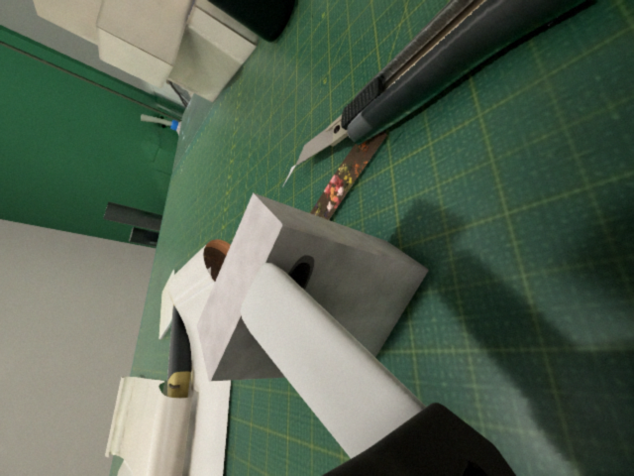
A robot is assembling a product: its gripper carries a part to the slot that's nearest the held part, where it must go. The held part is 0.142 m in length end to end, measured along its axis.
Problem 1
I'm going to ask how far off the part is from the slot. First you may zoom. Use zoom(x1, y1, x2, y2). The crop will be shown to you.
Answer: zoom(140, 146, 470, 476)
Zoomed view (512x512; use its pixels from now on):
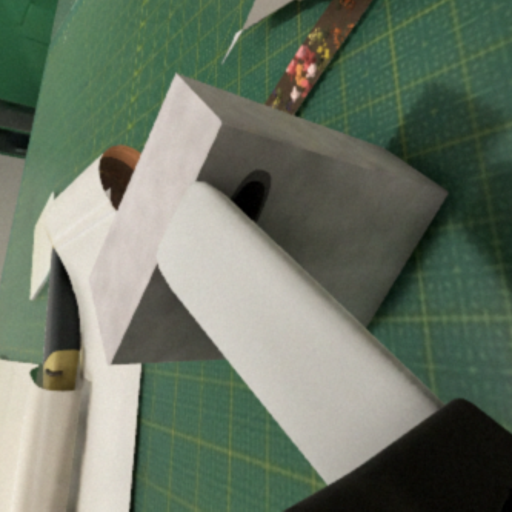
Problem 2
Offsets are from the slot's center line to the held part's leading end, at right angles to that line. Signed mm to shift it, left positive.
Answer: -9.3 mm
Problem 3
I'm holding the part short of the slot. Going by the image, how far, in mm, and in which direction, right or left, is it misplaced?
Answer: 9.3 mm, left
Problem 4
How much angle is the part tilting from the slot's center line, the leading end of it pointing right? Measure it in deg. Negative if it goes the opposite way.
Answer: -11
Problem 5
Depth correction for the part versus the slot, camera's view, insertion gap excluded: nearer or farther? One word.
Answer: farther
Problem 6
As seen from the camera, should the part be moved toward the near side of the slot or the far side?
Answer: far
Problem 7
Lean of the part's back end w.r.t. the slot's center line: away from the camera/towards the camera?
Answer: away
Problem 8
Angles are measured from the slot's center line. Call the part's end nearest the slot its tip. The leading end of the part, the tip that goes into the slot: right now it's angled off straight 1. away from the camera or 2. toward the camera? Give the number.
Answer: 2
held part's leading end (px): [173, 217]
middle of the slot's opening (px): [233, 231]
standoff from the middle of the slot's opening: 0.8 mm
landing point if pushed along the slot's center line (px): [172, 215]
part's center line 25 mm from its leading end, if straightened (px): [217, 301]
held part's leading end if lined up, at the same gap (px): [235, 233]
